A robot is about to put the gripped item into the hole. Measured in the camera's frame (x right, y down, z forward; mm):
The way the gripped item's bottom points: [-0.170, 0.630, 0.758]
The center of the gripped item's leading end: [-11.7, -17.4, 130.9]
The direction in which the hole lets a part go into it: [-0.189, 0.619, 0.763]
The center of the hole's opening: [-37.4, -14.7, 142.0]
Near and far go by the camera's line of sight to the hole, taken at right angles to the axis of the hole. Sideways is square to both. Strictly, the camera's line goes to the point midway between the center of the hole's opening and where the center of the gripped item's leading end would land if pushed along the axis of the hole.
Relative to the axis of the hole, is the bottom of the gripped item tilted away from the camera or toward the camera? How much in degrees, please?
0.7° toward
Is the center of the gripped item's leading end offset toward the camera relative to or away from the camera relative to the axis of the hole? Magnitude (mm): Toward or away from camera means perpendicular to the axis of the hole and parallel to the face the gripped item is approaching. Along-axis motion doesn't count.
6.3 mm toward
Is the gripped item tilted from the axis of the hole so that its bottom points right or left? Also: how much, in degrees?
1.1° right
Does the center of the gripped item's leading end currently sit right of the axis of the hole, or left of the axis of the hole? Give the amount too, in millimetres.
23.0 mm right
